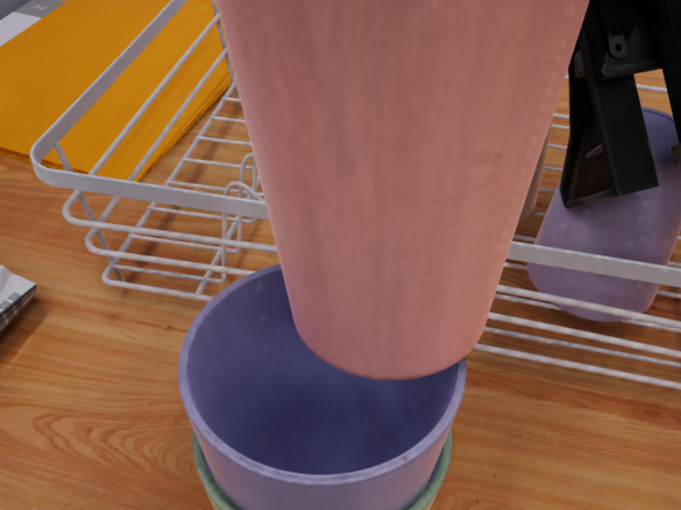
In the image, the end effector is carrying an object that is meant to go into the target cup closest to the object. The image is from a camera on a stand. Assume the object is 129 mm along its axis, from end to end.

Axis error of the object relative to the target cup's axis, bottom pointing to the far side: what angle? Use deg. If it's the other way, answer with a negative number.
-3

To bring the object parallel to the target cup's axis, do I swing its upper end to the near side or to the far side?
near side

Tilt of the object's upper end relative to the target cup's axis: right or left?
left

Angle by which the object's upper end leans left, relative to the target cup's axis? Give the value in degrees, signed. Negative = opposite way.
2

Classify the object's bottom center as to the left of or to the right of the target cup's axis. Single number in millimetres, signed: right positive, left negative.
19.7

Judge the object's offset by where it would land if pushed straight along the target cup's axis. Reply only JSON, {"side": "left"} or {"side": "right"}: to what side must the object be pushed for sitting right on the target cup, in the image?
{"side": "left"}

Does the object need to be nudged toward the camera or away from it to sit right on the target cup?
Toward it

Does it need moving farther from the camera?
No.
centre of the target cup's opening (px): (323, 355)
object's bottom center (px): (388, 311)
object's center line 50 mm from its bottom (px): (393, 179)
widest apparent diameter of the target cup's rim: 269 px
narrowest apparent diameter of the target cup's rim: 210 px
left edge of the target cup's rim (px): (189, 347)
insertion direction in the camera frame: [-0.03, 0.71, 0.70]
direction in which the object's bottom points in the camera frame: [0.01, 0.75, 0.66]
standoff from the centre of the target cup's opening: 2.9 mm
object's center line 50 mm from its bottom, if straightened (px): (401, 185)
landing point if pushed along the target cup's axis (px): (388, 317)
